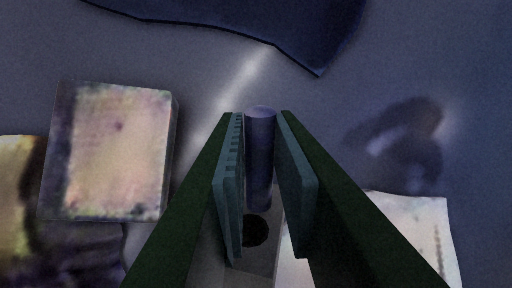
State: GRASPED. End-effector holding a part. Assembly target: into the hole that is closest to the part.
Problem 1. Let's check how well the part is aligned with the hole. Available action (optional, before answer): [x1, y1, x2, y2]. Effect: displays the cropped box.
[170, 90, 340, 260]
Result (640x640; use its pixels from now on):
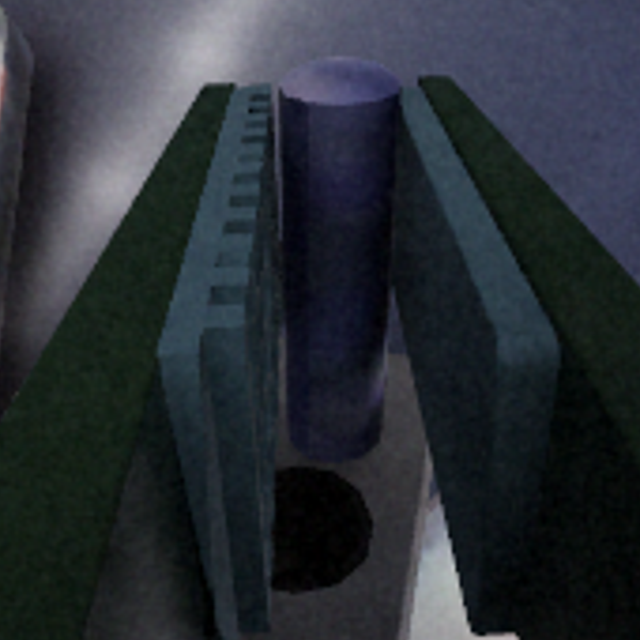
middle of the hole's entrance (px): [298, 522]
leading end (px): [335, 431]
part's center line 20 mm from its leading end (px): [335, 297]
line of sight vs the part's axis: 47°
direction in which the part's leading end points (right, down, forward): [0.00, 0.90, 0.43]
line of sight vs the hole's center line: 45°
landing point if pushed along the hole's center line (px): [332, 520]

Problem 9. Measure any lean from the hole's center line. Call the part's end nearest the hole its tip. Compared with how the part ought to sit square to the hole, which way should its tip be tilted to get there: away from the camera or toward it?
Toward it

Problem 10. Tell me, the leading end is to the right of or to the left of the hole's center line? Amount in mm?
4.5 mm right

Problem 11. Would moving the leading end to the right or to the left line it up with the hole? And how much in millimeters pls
4.5 mm left
